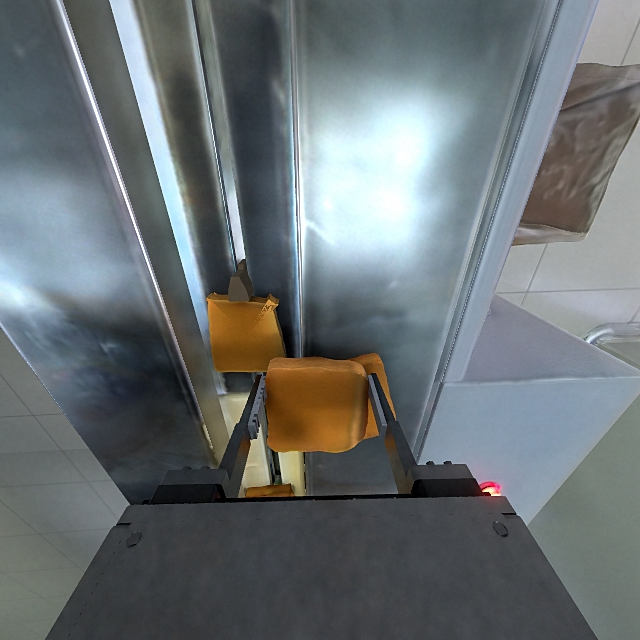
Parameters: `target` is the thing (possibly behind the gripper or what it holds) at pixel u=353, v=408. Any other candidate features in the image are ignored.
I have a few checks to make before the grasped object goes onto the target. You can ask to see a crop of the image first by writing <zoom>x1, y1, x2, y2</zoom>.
<zoom>100, 270, 410, 580</zoom>
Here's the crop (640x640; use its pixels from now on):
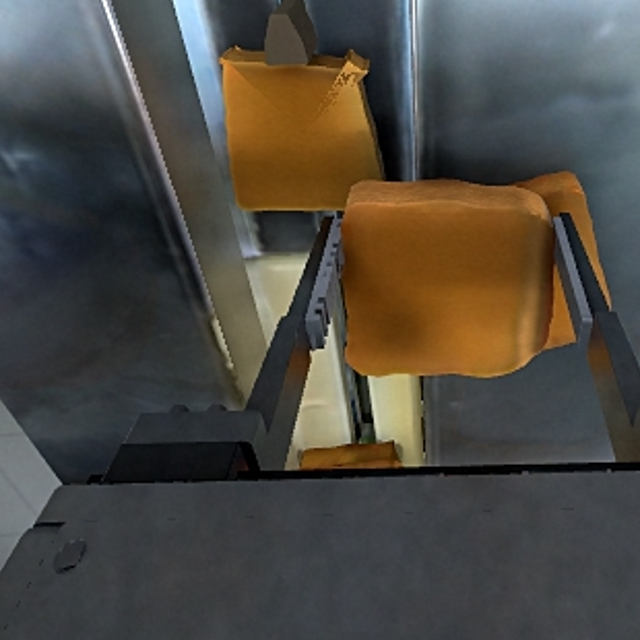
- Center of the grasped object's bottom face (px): (448, 272)
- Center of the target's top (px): (522, 286)
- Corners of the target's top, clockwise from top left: (409, 229), (588, 184), (617, 335), (469, 368)
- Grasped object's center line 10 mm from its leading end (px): (448, 293)
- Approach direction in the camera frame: [-0.05, -0.47, 0.88]
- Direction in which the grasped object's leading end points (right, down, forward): [-0.02, -0.48, 0.88]
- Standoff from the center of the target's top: 5.0 mm
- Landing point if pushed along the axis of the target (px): (447, 263)
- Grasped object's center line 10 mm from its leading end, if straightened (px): (449, 293)

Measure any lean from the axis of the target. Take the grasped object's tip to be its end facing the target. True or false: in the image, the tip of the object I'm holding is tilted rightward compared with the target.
True

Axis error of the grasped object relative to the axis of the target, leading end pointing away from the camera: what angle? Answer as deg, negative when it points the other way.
0

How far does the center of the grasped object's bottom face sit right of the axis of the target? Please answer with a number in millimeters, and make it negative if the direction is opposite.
-29.2

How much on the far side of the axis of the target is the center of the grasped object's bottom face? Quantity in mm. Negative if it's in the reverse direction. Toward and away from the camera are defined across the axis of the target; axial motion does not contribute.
-19.4
